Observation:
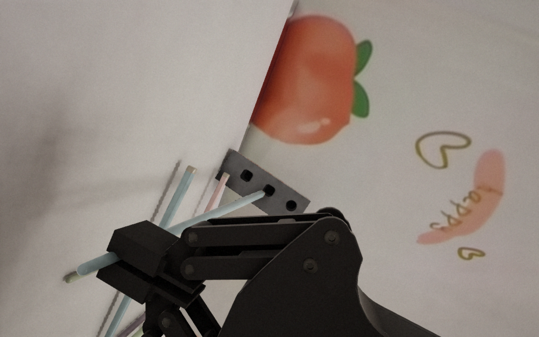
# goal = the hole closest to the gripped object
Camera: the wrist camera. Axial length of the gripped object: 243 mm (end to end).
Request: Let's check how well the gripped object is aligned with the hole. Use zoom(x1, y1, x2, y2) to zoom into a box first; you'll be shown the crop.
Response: zoom(210, 140, 310, 240)
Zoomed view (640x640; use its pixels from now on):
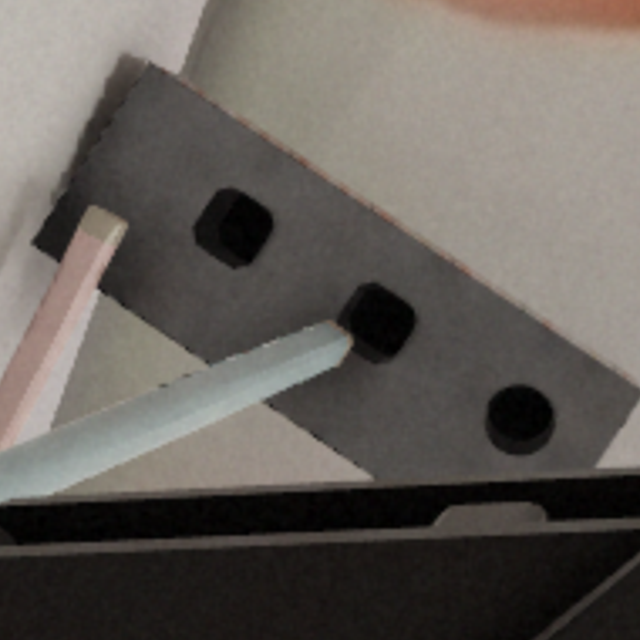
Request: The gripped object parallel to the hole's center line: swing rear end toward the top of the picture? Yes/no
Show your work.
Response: Leading end at x=331, y=342
50 mm back along its center line: x=257, y=374
If it were straight, that would be at x=293, y=360
The difference has a component of 13.8 px toward the bottom of the picture
At about 6.75 px/mm, that's 13.8 / 6.75 = 2.0 mm
Its rear end leans asin(2.0 / 50) = 2° that way, so its leading end points toward the top of the picture
Answer: yes
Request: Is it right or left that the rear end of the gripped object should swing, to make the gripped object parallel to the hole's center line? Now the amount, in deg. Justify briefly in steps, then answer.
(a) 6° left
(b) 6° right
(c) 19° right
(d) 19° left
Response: Leading end at x=331, y=342
50 mm back along its center line: x=257, y=374
If it were straight, that would be at x=293, y=360
The difference has a component of 36.4 px left
At about 6.67 px/mm, that's 36.4 / 6.67 = 5.5 mm
Its rear end leans asin(5.5 / 50) = 6° that way, so its leading end points right
Answer: b
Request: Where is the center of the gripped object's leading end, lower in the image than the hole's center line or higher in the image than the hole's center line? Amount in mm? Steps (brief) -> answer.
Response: Leading end at x=331, y=342, hole at x=375, y=323
Gap along the axis ≈ 6.7 mm
Pushed straight in, it lands at x=335, y=340
Its miss has a component of 17.5 px toward the bottom of the picture
Scale that way ≈ 5.6 px/mm
Offset = 17.5 / 5.6 = 3.1 mm
Answer: 3.1 mm lower
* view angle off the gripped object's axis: 14°
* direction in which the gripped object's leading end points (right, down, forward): [0.19, -0.01, 0.98]
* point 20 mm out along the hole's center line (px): x=364, y=328
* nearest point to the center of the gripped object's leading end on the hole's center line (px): x=371, y=325
